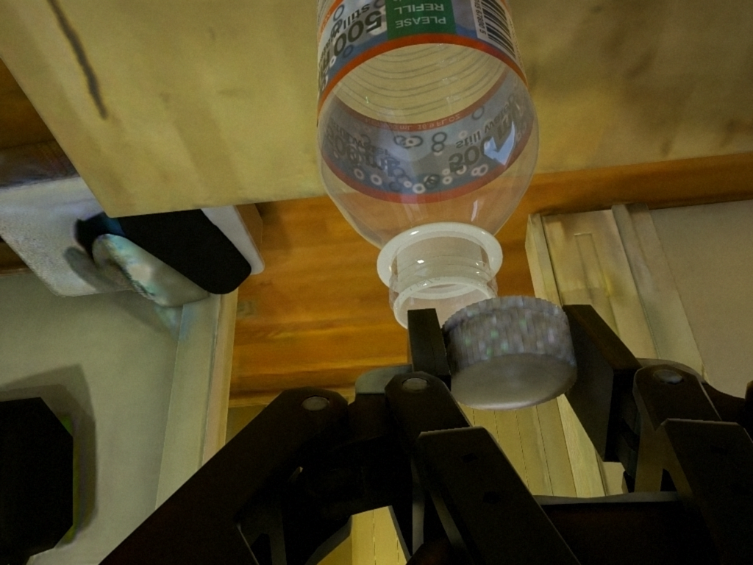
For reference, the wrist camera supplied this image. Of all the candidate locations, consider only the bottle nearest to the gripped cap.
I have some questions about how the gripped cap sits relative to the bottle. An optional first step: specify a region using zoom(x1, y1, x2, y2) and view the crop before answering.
zoom(320, 220, 640, 540)
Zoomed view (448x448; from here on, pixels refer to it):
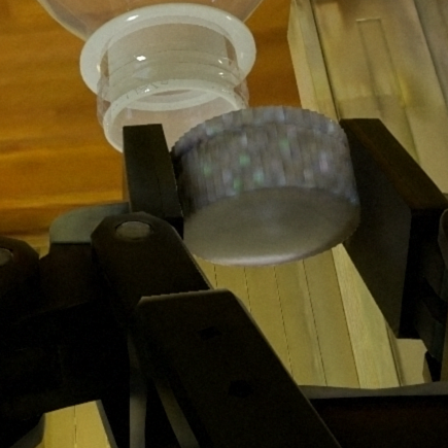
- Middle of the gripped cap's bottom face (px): (256,153)
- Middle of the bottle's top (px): (175,126)
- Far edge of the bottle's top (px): (182,161)
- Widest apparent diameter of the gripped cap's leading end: 181 px
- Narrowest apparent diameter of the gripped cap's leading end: 89 px
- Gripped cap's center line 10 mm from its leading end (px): (264,205)
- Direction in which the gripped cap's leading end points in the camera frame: [-0.04, -0.82, 0.57]
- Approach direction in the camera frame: [-0.04, -0.82, 0.57]
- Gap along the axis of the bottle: 6 mm
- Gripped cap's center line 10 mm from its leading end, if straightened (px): (264,205)
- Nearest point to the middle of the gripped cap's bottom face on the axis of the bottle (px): (178,157)
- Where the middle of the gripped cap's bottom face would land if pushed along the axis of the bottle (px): (251,122)
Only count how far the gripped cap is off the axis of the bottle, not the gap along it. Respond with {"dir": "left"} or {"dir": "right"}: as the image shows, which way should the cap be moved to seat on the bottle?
{"dir": "left"}
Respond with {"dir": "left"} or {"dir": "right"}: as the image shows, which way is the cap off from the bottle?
{"dir": "right"}
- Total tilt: 0 degrees
